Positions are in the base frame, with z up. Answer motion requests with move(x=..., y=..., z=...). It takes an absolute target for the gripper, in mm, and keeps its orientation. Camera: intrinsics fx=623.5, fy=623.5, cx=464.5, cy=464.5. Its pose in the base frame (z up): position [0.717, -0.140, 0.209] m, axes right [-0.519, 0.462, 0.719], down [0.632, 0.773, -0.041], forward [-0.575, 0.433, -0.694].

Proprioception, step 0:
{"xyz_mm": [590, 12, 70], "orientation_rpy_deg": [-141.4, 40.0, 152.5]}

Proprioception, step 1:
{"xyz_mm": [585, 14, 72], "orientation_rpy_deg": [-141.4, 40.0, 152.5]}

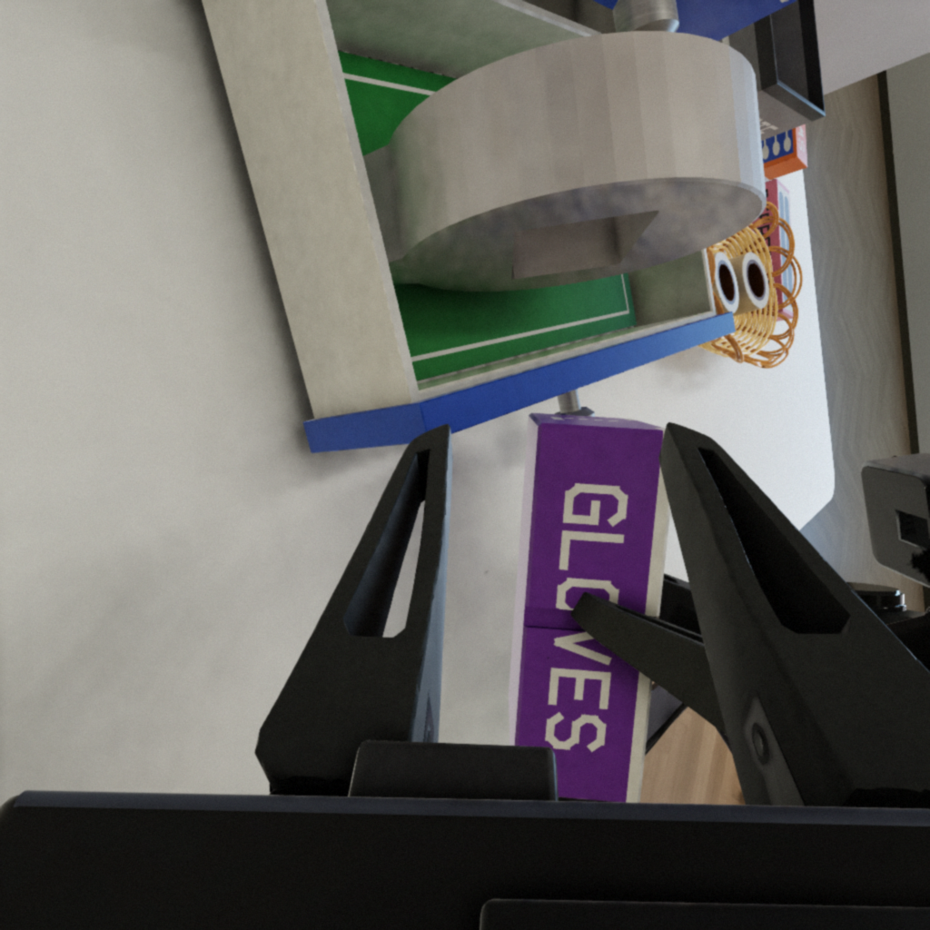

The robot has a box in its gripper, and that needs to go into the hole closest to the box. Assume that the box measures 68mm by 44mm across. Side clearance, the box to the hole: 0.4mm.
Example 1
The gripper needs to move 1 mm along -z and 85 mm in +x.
move(x=670, y=14, z=71)
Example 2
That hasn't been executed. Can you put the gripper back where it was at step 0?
move(x=590, y=12, z=70)
